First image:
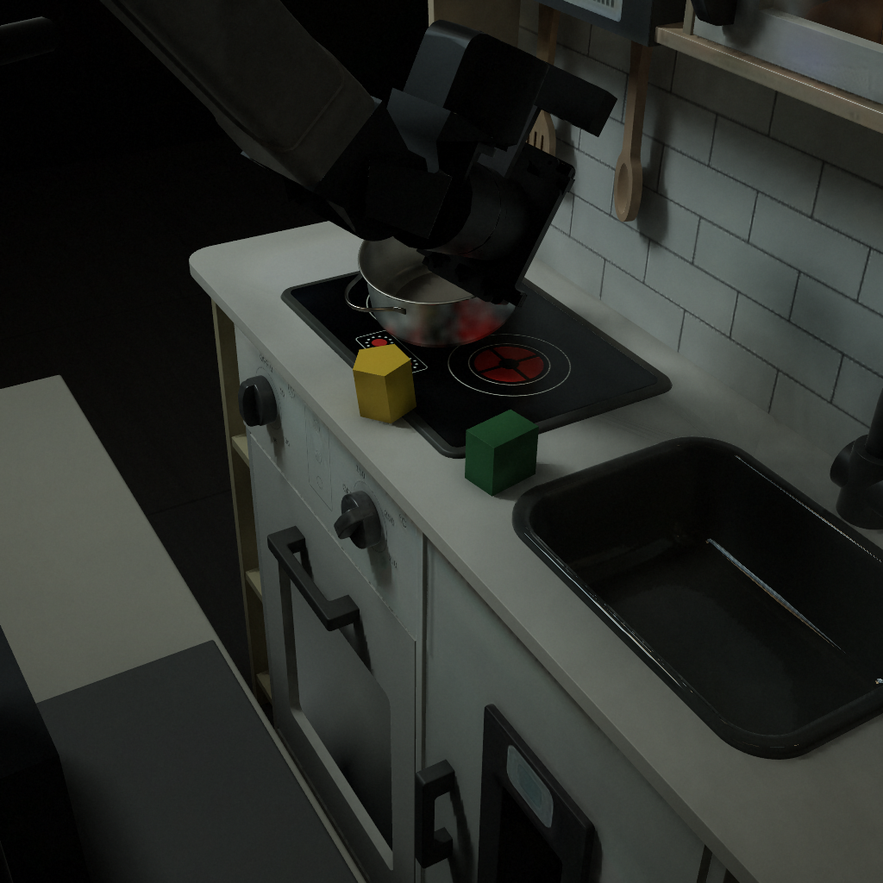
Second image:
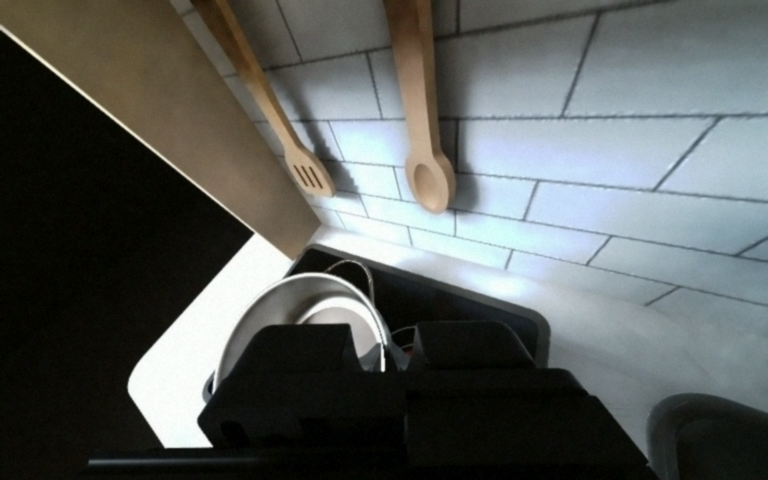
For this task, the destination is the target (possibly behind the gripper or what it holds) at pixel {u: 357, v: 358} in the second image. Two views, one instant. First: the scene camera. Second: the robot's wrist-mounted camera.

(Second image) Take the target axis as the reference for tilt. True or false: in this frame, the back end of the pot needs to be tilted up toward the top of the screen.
True

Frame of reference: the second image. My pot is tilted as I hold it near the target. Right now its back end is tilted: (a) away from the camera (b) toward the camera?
b

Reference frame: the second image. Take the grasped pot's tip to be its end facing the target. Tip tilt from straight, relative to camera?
6.7° away from the camera.

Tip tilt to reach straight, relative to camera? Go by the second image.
6.7° toward the camera.

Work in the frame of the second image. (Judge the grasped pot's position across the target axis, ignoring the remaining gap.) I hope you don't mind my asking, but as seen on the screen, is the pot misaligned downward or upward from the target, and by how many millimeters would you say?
Downward, 8.2 mm

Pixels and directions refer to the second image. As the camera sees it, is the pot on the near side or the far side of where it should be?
the far side

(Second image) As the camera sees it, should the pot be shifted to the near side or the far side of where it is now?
the near side

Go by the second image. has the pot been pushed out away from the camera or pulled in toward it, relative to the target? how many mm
pushed out away from the camera, 13.5 mm
